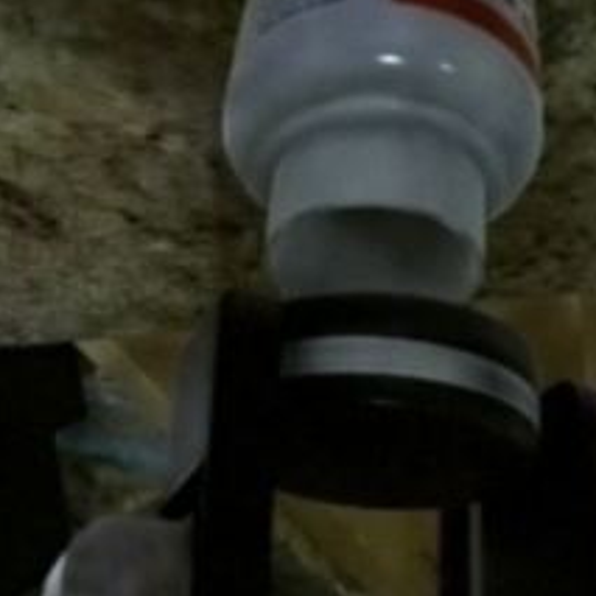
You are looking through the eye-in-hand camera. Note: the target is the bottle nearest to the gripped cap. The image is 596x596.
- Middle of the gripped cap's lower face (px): [383, 363]
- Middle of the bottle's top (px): [373, 269]
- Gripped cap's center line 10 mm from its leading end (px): [378, 436]
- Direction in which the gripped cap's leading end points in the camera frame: [0.04, -0.87, 0.48]
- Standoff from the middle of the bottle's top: 17.1 mm
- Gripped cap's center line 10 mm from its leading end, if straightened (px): [380, 434]
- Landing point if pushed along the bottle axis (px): [388, 253]
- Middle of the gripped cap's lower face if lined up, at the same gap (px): [367, 376]

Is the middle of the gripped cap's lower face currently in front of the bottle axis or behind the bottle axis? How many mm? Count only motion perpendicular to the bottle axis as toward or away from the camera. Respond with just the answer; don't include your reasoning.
In front, 4.0 mm

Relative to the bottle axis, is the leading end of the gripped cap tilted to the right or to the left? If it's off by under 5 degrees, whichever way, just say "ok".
ok

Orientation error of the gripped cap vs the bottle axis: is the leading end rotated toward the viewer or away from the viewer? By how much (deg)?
Toward, 4 degrees

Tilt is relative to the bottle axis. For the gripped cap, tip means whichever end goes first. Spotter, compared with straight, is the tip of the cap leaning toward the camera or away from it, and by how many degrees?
Toward the camera, 4°
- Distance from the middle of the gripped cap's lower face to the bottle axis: 4.5 mm
